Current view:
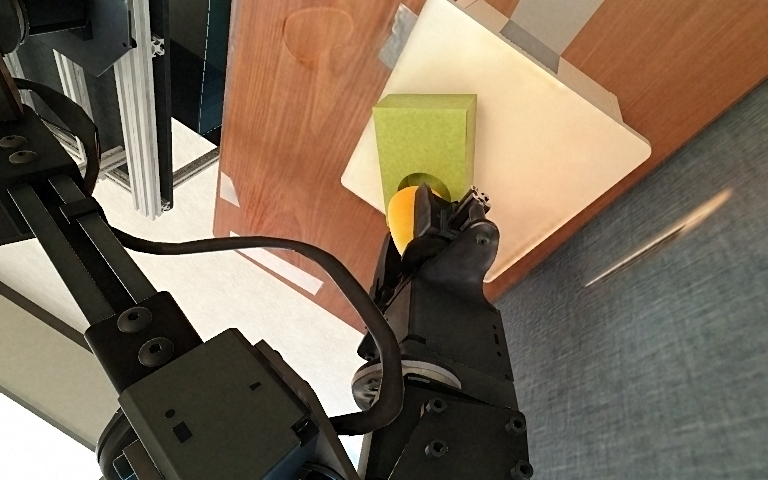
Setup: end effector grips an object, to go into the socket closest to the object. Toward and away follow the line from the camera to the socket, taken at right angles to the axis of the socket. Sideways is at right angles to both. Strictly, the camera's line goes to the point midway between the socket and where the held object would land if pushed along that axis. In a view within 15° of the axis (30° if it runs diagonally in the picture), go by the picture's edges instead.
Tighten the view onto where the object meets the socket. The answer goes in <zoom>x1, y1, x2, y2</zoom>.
<zoom>380, 150, 480, 250</zoom>
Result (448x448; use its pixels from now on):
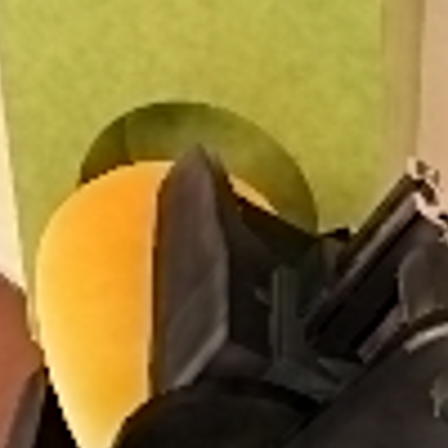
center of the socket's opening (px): (195, 214)
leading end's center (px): (165, 270)
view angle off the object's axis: 33.7 deg
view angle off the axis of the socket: 35.8 deg
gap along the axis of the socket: 15 mm
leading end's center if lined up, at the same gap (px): (161, 271)

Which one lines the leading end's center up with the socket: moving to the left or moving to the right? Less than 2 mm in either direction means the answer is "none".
none

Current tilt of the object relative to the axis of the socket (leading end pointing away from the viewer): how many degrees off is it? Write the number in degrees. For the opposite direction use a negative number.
8.0

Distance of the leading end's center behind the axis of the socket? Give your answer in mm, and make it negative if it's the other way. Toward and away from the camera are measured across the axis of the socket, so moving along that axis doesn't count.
-1

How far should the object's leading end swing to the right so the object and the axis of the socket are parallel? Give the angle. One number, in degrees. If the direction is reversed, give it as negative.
16.0

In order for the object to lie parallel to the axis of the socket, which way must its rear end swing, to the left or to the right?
left
